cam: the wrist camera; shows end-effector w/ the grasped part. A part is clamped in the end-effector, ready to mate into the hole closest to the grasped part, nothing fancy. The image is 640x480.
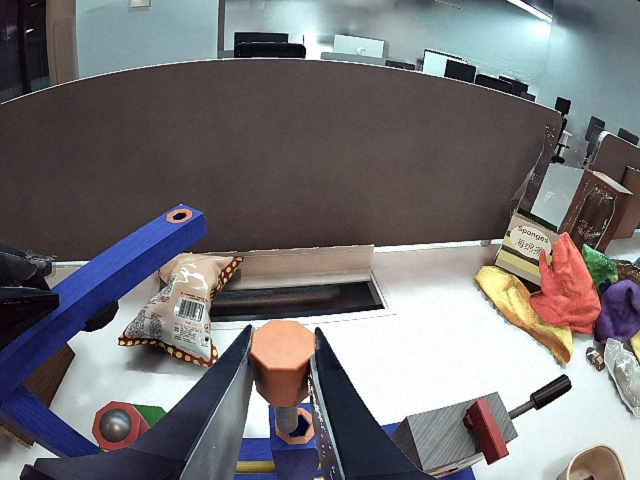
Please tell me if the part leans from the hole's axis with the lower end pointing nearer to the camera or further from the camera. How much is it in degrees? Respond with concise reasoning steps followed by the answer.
Lower end at x=287, y=427
50 mm back along its center line: x=284, y=375
If it were straight, that would be at x=285, y=380
The difference has a component of 4.5 px further from the camera
At about 2.43 px/mm, that's 4.5 / 2.43 = 1.9 mm
Its upper end leans asin(1.9 / 50) = 2° that way, so its lower end points nearer to the camera
=> 2 degrees nearer
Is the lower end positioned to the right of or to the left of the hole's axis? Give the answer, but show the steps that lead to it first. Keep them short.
Lower end at x=287, y=427, hole at x=295, y=425
Gap along the axis ≈ 4.0 mm
Pushed straight in, it lands at x=287, y=430
Its miss has a component of 8.6 px to the left
Scale that way ≈ 2.04 px/mm
Offset = 8.6 / 2.04 = 4.2 mm
=> left
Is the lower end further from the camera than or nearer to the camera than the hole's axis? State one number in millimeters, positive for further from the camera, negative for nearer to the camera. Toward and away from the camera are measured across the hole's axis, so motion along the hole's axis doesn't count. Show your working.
Lower end at x=287, y=427, hole at x=295, y=425
Gap along the axis ≈ 4.0 mm
Pushed straight in, it lands at x=287, y=430
Its miss has a component of 4.6 px nearer to the camera
Scale that way ≈ 1.81 px/mm
Offset = 4.6 / 1.81 = 2.5 mm
=> -2.5
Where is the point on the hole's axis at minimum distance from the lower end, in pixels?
x=295, y=422
